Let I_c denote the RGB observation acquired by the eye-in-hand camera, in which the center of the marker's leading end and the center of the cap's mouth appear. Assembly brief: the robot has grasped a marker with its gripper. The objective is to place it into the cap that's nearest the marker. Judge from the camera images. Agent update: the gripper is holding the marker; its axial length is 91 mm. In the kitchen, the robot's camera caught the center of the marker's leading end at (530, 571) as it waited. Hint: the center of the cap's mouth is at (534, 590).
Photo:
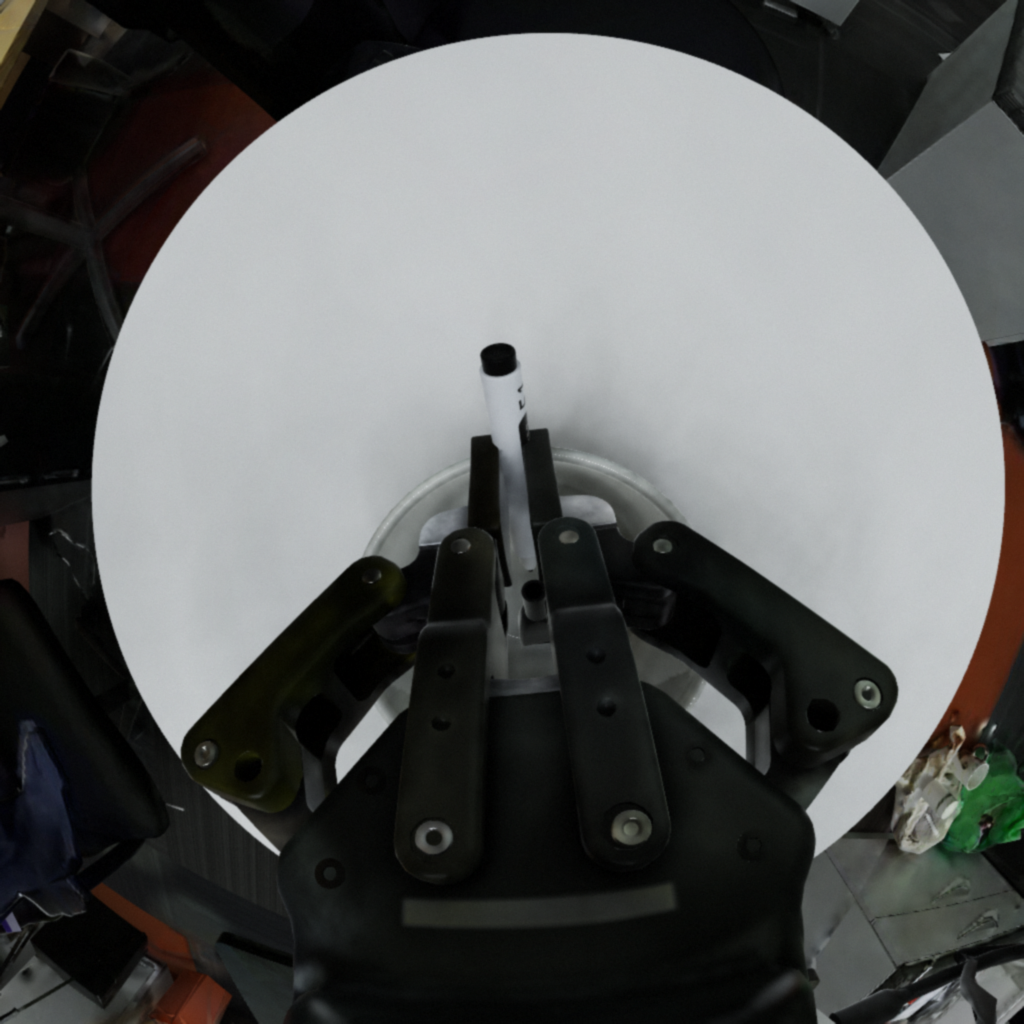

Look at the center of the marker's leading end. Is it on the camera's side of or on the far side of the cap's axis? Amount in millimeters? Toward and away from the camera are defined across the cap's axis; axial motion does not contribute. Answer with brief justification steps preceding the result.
Leading end at (530, 571), cap at (534, 590)
Gap along the axis ≈ 18.0 mm
Pushed straight in, it lands at (534, 594)
Its miss has a component of 3.9 px towards the camera
Scale that way ≈ 2.26 px/mm
Offset = 3.9 / 2.26 = 1.7 mm
=> 1.7 mm to the camera's side
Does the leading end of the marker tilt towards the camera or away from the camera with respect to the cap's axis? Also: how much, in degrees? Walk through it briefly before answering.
If it were straight, the marker would be seen about 30° from end-on
It's seen about 33° from end-on
Its rear end leans 33 - 30 = 3° away from the camera, so its leading end points towards the camera
=> 3° towards
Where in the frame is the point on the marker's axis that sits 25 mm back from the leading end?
(524, 529)
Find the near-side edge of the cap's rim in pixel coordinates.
(535, 599)
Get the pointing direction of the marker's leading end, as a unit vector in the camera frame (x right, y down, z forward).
[0.11, 0.64, 0.76]
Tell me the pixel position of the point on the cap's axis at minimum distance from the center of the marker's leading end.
(530, 567)
